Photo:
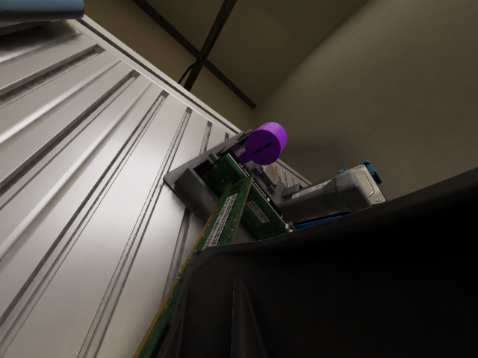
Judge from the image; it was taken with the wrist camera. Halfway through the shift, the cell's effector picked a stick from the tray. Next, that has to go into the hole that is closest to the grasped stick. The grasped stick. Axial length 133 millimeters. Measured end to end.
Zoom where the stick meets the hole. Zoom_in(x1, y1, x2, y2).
zoom_in(120, 90, 290, 260)
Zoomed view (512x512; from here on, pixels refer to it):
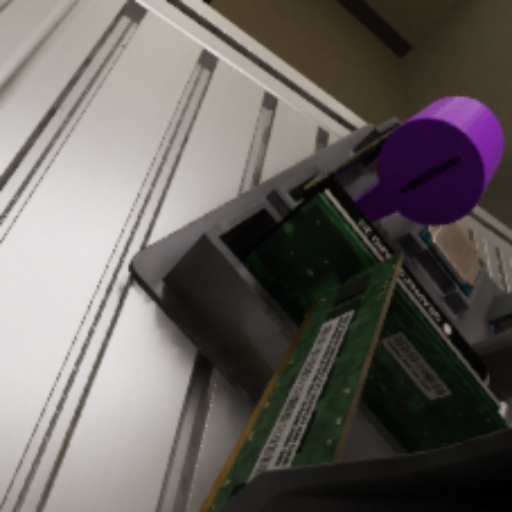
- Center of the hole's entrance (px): x=427, y=175
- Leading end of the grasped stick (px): x=358, y=276
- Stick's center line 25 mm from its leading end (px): x=330, y=337
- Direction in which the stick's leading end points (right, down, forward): [0.25, -0.55, 0.79]
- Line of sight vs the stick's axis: 39°
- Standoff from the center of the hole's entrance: 8.95 cm
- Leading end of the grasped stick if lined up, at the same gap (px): x=334, y=278
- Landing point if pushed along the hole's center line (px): x=444, y=172
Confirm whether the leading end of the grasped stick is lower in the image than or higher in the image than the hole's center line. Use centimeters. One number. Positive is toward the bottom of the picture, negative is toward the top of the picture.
-0.28
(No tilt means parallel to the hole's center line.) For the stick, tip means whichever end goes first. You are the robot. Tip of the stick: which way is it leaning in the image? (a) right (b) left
b
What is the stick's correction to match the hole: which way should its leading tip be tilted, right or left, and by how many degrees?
Right, 11 degrees
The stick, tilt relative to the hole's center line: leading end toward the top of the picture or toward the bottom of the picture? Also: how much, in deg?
1° up
